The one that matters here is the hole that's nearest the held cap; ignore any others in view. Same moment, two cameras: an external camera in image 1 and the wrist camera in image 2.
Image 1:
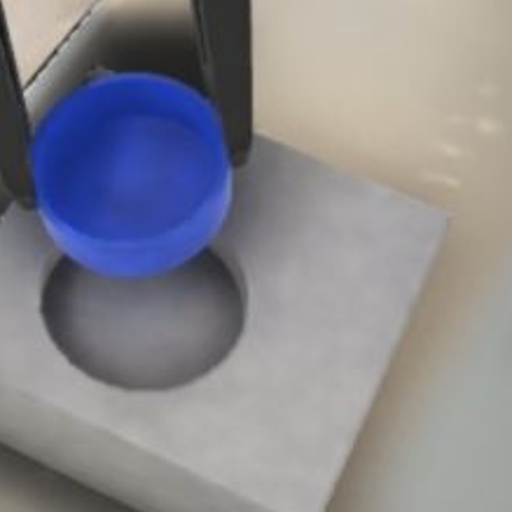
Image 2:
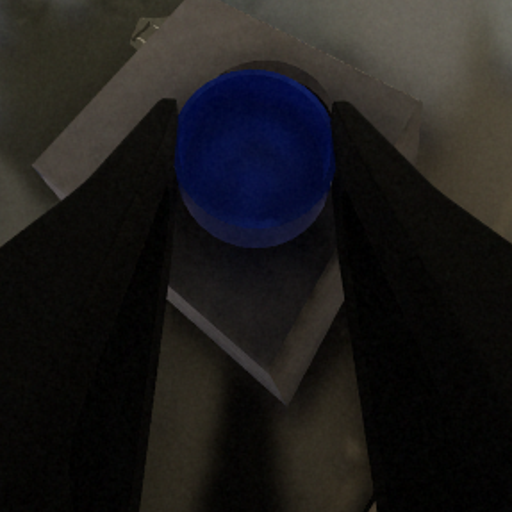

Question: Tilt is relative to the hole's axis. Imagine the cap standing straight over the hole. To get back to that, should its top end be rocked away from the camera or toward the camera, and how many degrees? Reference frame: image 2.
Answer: Away from the camera, 2.5 degrees.

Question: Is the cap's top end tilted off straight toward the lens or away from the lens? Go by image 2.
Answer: Toward the lens, 2.5 degrees.

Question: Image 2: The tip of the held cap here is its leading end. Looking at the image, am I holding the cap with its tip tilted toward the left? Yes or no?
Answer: Yes

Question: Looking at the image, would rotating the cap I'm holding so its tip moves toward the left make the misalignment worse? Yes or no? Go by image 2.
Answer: Yes

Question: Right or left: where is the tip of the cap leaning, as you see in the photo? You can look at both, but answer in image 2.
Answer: left

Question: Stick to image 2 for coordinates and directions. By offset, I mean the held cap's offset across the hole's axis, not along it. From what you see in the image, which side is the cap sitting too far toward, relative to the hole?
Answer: The left

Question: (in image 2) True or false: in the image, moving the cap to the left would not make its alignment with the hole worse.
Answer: False

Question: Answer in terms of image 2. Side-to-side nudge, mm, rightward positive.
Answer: 3.9 mm

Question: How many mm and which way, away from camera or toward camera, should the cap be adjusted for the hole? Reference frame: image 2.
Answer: 12.6 mm away from the camera.

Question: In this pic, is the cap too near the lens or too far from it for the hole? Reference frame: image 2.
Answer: Too near
